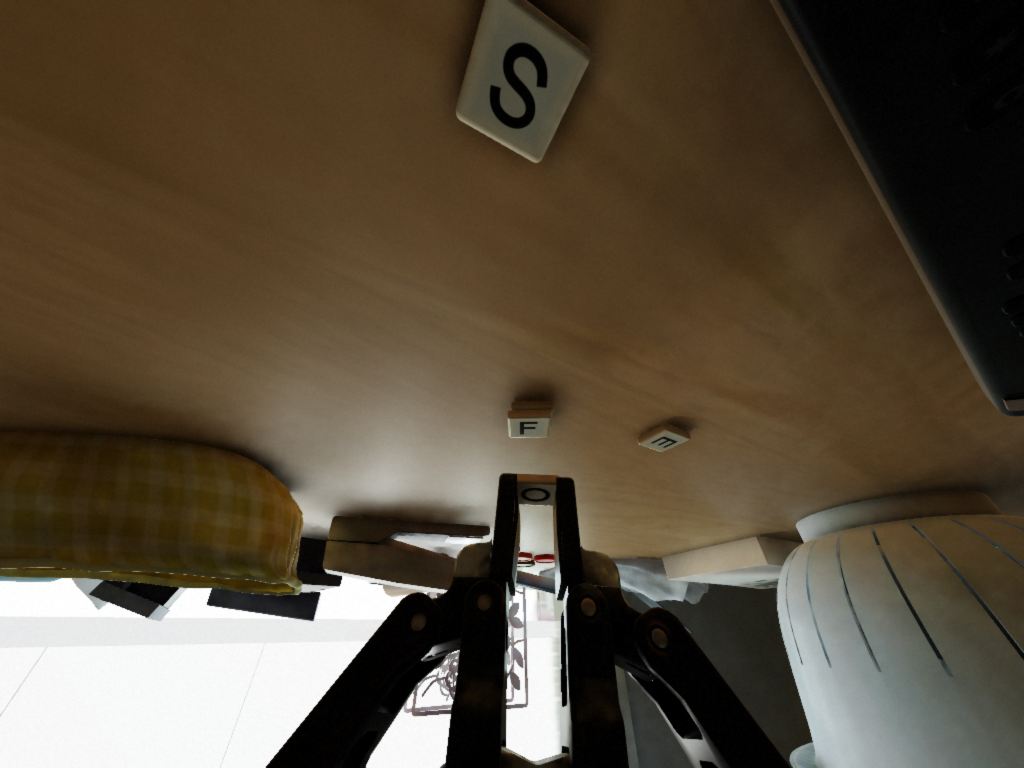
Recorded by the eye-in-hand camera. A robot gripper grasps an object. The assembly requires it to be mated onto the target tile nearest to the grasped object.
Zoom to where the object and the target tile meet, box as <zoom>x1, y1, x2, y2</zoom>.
<zoom>470, 400, 600, 530</zoom>
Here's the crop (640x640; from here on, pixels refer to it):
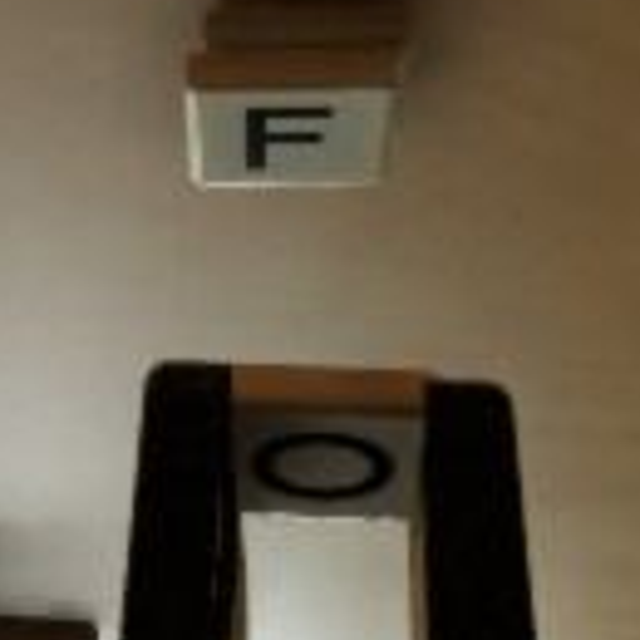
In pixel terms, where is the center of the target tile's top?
[290, 139]
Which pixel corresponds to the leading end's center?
[323, 422]
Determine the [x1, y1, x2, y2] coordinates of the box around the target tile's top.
[182, 82, 402, 190]
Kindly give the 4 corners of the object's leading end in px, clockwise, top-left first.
[210, 355], [445, 365], [426, 484], [212, 474]
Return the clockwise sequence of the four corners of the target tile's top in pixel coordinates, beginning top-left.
[182, 86], [402, 82], [387, 187], [189, 190]
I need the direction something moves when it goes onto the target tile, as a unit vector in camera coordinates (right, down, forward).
[0.00, -0.79, 0.61]
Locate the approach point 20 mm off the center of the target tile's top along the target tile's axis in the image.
[298, 350]
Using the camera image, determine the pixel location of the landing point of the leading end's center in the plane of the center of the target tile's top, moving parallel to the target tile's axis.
[310, 165]
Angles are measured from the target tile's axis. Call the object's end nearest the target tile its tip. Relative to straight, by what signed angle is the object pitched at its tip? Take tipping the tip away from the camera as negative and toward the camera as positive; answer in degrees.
-10°
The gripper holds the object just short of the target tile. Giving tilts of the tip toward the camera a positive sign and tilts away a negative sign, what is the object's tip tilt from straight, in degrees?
-10°
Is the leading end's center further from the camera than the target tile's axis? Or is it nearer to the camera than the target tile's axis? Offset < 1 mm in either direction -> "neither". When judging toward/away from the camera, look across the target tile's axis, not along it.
further
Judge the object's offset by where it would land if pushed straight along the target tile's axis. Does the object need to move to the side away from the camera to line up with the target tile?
No
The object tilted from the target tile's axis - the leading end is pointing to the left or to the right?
right
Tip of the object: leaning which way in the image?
Right
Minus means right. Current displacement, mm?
-1.8 mm
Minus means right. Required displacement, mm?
1.8 mm
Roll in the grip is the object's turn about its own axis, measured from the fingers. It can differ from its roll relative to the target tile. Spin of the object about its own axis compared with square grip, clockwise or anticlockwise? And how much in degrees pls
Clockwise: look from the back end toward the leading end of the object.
0°
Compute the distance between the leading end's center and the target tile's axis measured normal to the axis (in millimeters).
5.4 mm
